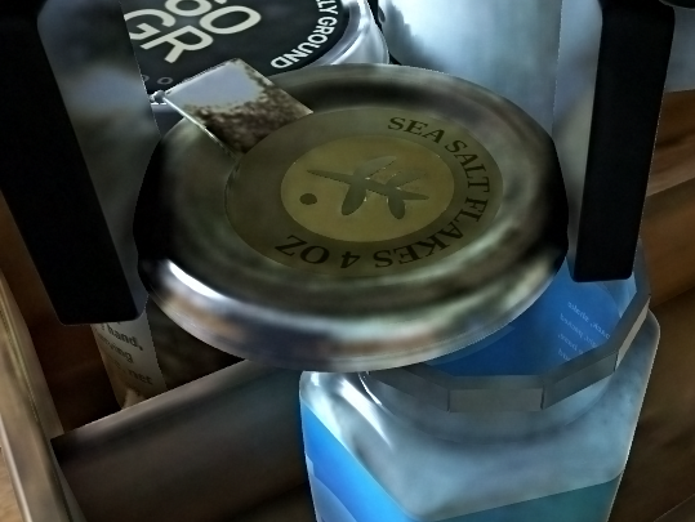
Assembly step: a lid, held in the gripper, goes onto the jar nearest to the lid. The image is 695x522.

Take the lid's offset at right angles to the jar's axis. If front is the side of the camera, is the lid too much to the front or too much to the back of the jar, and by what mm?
Too much to the front, 3 mm.
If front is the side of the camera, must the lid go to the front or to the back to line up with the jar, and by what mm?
To the back, 3 mm.
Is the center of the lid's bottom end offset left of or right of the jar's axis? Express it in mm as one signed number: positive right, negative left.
-16
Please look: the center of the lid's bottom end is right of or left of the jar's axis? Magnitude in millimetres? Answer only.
16 mm left
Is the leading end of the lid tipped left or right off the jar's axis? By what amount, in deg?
1° left
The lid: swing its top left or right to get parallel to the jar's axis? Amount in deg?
1° left
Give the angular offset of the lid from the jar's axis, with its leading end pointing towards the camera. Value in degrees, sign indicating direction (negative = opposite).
+1
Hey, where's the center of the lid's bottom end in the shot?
(368, 210)
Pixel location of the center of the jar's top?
(496, 262)
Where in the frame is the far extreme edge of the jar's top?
(489, 163)
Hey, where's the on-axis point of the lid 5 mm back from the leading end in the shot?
(366, 178)
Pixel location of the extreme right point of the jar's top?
(648, 258)
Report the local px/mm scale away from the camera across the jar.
5.2
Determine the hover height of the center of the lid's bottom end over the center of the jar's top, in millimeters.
13
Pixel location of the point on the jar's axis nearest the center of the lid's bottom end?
(500, 190)
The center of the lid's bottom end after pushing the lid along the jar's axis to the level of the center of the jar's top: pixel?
(373, 285)
